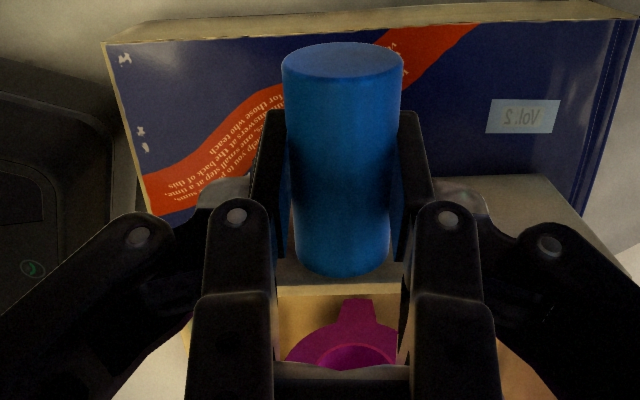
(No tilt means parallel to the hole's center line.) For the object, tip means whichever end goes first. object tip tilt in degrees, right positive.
-3.9

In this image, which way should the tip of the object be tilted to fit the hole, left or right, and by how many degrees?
Right, 3.9 degrees

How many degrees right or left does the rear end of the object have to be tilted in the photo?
3.9° left.

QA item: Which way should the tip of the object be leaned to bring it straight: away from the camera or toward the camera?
The tip should be leaned 3.2° toward the camera.

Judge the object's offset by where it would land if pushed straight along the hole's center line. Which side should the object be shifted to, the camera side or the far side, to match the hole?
The camera side, 2.3 mm.

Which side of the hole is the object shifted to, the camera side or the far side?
The far side, 2.3 mm.

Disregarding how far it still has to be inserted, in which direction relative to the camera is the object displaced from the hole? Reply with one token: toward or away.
away
